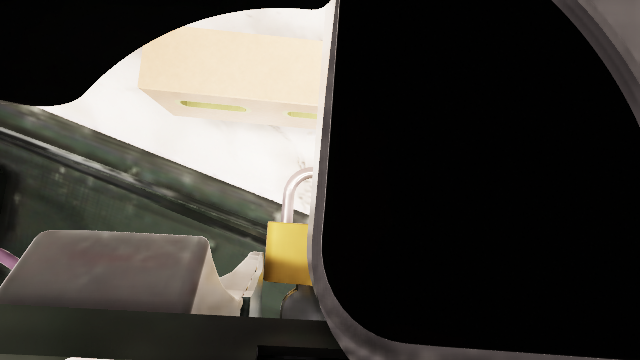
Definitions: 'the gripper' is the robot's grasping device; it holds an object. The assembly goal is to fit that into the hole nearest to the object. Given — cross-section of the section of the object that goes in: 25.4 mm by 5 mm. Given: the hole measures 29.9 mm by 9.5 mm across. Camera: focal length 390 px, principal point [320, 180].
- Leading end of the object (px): [314, 166]
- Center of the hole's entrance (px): [319, 116]
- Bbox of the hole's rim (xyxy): [287, 111, 351, 121]
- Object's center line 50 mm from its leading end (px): [306, 286]
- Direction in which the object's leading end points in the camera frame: [0.07, -0.99, 0.11]
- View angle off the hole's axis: 75.3 deg
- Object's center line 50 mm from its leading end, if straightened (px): [303, 286]
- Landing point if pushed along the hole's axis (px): [319, 110]
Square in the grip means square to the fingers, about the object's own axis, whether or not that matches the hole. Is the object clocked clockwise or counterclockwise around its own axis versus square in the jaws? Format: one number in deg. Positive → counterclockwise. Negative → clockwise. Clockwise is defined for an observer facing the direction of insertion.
7.1
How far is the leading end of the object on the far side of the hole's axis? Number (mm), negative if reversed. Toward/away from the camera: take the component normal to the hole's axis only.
-11.4
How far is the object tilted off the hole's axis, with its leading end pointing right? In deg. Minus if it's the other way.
-1.1
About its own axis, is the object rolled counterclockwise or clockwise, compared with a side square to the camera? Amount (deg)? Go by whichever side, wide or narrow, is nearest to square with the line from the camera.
Counterclockwise, 5.2 deg
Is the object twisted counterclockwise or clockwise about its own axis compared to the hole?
Counterclockwise
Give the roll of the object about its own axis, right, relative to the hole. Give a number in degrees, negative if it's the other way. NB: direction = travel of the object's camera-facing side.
-6.5
